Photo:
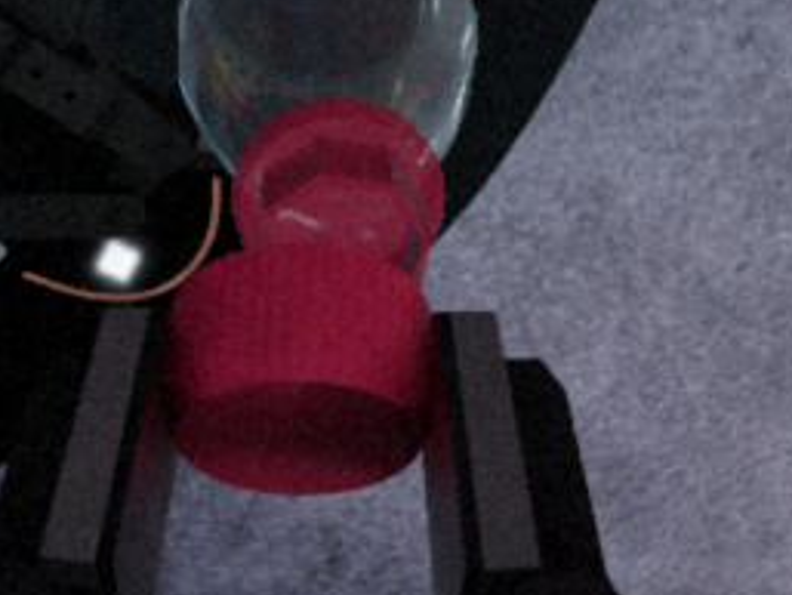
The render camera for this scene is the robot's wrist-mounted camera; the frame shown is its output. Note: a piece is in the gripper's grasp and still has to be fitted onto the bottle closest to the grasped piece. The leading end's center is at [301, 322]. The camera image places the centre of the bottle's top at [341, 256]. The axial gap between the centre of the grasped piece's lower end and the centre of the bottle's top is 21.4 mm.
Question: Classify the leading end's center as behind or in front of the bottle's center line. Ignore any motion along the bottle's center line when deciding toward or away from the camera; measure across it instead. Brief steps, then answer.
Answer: Leading end at [301, 322], bottle at [341, 256]
Gap along the axis ≈ 21.4 mm
Pushed straight on, it lands at [302, 233]
Its miss has a component of 23.3 px toward the viewer
Scale that way ≈ 6.46 px/mm
Offset = 23.3 / 6.46 = 3.6 mm
So: In front

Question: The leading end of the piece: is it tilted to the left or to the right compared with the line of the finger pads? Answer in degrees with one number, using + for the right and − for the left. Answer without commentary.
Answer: 0

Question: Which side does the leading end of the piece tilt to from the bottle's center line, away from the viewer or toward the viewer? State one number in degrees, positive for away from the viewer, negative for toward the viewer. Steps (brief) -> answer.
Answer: If it were straight, the piece would be seen about 34° from end-on
It's seen about 56° from end-on
Its tail end leans 56 - 34 = 22° away from the viewer, so its leading end points toward the viewer
So: -22

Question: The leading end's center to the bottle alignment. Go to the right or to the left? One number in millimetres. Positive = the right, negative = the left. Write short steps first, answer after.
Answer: Leading end at [301, 322], bottle at [341, 256]
Gap along the axis ≈ 21.4 mm
Pushed straight on, it lands at [302, 233]
Its miss has a component of 38.3 px to the left
Scale that way ≈ 7.44 px/mm
Offset = 38.3 / 7.44 = 5.1 mm
So: +5.1

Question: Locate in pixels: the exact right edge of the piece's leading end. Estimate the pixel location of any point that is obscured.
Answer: [431, 321]

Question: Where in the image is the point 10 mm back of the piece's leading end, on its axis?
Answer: [299, 396]

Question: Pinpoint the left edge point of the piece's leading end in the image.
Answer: [171, 322]

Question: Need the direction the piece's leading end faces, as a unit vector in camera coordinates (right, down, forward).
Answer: [0.05, -0.75, 0.66]

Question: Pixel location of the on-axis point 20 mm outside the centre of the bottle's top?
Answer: [344, 340]

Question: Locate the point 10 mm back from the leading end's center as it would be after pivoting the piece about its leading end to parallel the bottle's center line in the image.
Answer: [300, 373]

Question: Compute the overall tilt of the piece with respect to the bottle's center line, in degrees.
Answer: 23
